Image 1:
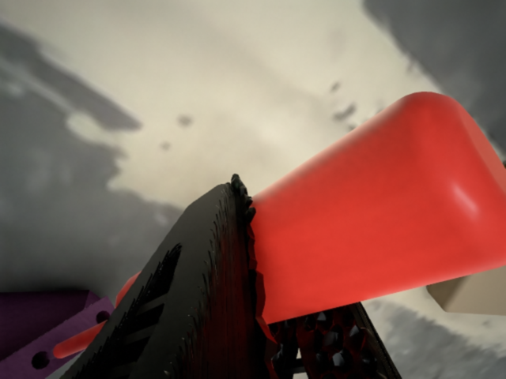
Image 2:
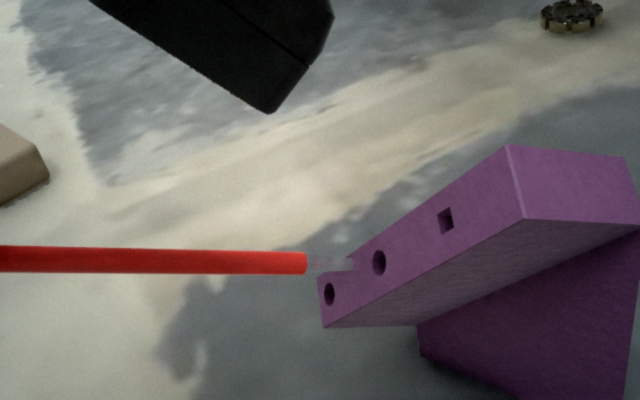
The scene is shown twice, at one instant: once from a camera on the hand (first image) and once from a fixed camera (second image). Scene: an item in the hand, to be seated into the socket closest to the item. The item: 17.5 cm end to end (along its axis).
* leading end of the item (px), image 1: [50, 355]
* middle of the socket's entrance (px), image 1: [41, 360]
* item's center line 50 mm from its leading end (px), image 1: [95, 335]
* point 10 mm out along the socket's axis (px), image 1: [47, 357]
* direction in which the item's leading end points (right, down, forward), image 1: [-0.67, 0.43, 0.61]
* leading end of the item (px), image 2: [351, 264]
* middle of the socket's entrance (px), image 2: [379, 262]
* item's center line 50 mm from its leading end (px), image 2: [163, 261]
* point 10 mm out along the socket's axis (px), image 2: [346, 262]
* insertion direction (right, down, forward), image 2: [0.90, 0.05, 0.44]
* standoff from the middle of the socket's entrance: 7.6 mm
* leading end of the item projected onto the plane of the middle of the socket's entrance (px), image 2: [375, 264]
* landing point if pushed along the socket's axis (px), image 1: [45, 357]
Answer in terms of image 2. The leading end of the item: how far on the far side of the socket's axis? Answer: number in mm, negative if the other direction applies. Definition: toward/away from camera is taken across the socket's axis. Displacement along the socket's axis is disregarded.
1.7
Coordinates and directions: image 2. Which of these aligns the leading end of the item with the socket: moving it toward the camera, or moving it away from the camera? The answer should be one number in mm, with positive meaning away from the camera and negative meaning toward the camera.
-1.7
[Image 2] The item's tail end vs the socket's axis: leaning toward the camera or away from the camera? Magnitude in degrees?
away, 1°
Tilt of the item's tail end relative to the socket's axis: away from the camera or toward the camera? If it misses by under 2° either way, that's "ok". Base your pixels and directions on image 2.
ok
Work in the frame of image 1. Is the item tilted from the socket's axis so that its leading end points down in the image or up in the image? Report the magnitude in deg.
0°
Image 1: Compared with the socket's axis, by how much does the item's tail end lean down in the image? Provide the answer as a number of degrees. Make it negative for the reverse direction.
0
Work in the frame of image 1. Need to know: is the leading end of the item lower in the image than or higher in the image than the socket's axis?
higher
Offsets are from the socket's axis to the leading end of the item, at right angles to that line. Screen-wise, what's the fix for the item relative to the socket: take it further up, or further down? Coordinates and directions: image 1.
Take it further down on the screen.
